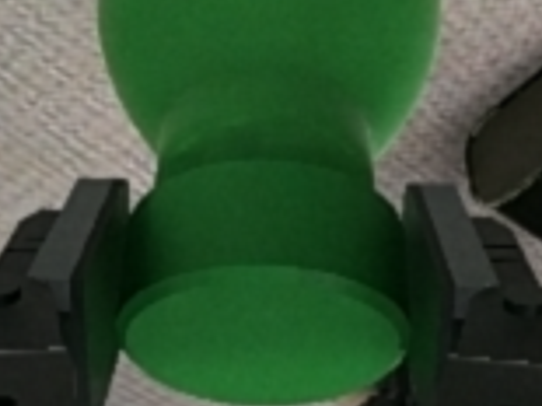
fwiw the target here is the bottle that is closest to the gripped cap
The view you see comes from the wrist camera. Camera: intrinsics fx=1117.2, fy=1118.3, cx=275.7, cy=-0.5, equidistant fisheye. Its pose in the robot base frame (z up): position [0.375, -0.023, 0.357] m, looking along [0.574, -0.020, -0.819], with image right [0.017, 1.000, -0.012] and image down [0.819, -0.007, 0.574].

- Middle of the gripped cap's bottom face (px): (265, 243)
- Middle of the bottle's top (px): (264, 207)
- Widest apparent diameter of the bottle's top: 217 px
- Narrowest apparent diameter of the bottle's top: 151 px
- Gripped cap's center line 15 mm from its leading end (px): (263, 334)
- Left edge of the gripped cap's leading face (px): (126, 237)
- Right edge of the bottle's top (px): (373, 209)
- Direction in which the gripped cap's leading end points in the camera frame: [0.02, -0.71, 0.71]
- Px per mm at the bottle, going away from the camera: 4.6
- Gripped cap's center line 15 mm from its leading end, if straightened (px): (263, 324)
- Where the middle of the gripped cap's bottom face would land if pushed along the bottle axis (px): (266, 192)
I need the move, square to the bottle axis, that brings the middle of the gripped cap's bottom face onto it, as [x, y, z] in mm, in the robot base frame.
[3.2, -0.5, 0.0]
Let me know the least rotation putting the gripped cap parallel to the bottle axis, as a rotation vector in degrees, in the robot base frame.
[0, -10, 0]
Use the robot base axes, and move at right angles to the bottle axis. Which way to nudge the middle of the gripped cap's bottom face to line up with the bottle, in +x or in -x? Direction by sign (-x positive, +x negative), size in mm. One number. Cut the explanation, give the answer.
-3
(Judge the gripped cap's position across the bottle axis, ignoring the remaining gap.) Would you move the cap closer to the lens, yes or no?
No
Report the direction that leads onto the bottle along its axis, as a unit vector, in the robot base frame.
[0.00, 0.00, -1.00]
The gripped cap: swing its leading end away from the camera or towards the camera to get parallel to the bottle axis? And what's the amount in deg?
Away, 10 degrees
